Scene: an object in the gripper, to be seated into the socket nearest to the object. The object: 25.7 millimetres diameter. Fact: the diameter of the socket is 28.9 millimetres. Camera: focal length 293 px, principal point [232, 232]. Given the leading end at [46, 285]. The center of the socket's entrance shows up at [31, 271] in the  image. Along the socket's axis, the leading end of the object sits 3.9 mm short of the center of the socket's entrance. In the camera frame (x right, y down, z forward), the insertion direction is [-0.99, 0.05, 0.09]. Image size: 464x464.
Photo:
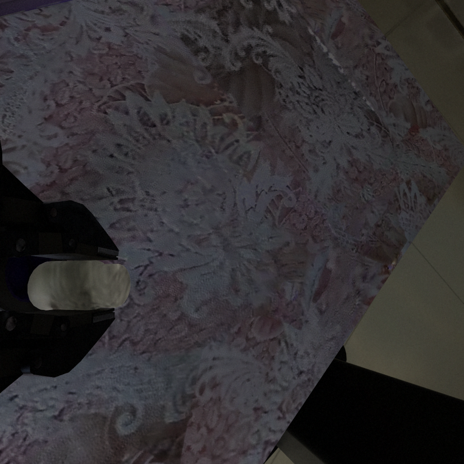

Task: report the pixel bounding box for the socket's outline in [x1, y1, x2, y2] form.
[7, 243, 50, 299]

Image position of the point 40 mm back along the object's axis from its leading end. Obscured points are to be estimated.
[113, 285]

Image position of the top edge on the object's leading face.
[48, 261]

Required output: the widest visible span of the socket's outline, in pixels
57 px

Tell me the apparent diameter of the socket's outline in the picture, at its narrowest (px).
43 px

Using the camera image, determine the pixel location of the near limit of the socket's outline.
[7, 271]

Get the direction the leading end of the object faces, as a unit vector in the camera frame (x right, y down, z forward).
[-0.98, 0.04, 0.21]

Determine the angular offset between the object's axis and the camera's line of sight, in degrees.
46°

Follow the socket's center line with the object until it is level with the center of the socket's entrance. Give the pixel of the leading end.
[40, 285]

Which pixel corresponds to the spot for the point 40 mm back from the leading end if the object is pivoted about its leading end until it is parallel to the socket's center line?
[118, 283]

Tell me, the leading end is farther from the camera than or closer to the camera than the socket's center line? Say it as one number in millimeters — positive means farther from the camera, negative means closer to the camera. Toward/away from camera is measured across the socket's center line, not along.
6.8

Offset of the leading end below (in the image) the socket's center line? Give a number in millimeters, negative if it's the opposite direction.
7.7

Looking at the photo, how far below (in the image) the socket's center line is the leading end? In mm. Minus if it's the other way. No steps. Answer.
7.7

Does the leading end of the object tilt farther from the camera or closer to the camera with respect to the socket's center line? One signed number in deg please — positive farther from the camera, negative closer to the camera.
7

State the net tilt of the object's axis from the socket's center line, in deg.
7°
